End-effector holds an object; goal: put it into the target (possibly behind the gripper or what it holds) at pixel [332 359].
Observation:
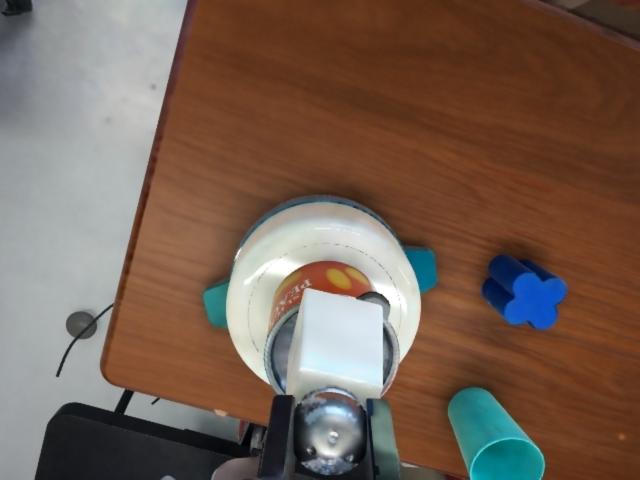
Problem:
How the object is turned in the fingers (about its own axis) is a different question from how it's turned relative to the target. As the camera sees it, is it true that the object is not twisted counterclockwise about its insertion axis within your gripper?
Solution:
Yes
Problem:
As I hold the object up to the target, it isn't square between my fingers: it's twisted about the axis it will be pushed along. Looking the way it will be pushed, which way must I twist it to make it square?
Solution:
Counterclockwise
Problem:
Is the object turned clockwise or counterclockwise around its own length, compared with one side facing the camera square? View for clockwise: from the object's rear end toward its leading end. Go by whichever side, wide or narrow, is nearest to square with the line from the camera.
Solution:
Clockwise
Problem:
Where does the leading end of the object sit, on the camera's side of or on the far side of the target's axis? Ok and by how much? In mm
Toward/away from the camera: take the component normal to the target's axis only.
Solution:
Camera's side, 18.1 mm
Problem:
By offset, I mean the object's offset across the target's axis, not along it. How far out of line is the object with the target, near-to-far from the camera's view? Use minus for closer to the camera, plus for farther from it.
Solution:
-18.1 mm
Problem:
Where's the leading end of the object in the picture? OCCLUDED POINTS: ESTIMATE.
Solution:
(334, 330)
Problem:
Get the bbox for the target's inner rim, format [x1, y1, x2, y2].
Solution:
[271, 302, 392, 411]
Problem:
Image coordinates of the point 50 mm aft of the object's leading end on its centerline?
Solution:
(331, 396)
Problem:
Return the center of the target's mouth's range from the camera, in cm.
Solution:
22.9 cm
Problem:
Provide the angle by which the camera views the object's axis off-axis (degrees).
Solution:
27 deg
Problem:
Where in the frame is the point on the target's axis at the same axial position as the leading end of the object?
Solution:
(333, 366)
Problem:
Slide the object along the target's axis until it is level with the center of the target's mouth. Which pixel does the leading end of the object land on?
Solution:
(333, 323)
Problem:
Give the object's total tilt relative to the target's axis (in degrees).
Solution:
5 deg
